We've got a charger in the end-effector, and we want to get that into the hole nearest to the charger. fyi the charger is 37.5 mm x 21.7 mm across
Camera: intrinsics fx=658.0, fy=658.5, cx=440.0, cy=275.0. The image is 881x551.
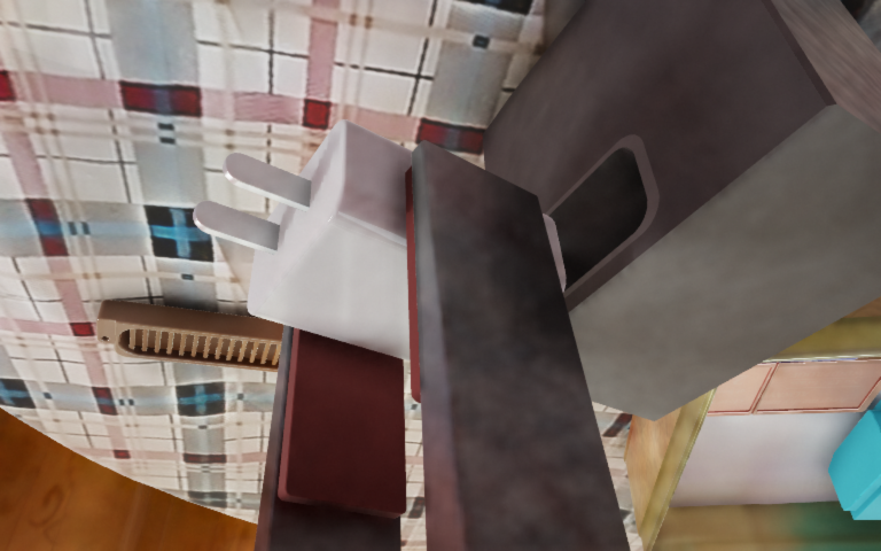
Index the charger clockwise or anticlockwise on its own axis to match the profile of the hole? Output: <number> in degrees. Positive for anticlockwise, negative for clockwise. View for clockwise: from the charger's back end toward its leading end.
+1

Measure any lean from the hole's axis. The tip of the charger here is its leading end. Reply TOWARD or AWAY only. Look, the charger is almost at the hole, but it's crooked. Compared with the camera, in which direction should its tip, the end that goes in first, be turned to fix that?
TOWARD

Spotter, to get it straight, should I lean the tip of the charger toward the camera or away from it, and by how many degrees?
Toward the camera, 6°

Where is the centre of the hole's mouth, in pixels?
(575, 233)

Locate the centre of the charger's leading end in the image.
(499, 298)

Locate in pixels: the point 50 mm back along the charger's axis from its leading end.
(269, 211)

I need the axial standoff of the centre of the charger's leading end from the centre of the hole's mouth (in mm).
11.8 mm

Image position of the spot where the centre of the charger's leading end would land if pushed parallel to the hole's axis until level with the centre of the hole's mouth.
(545, 315)

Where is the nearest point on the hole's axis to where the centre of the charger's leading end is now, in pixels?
(530, 213)
